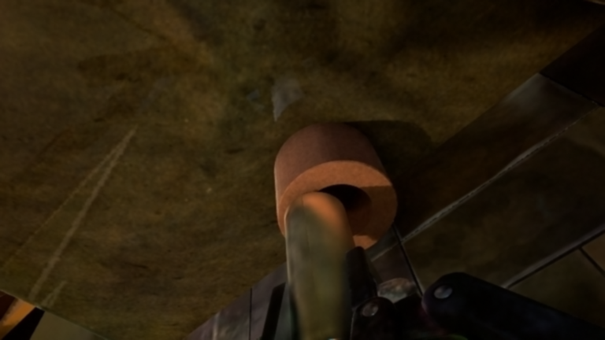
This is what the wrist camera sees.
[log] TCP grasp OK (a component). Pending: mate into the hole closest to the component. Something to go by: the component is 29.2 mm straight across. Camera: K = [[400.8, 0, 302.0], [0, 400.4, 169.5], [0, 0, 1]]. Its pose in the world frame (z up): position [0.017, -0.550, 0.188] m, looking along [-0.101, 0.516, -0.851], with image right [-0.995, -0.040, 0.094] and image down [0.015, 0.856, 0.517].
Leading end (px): (315, 216)
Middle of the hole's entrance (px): (338, 213)
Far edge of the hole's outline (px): (343, 239)
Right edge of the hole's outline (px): (373, 205)
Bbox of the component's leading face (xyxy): [284, 191, 345, 240]
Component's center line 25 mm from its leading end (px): (321, 252)
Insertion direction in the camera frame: [-0.09, -0.52, 0.85]
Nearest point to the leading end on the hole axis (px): (338, 215)
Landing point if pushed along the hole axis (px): (314, 214)
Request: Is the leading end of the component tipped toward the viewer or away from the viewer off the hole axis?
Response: Away
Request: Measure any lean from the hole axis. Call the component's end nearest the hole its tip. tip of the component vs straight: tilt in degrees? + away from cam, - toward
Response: +2°
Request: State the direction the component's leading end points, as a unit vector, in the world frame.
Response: [-0.02, 0.02, -1.00]
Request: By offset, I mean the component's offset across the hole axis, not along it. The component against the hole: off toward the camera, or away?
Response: toward the camera
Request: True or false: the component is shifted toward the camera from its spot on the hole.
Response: True
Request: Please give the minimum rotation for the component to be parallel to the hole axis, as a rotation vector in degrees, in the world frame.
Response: [-1, -1, 0]
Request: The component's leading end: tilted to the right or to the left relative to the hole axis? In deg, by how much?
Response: 1° right
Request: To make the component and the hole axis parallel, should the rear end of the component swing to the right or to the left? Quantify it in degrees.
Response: 1° right
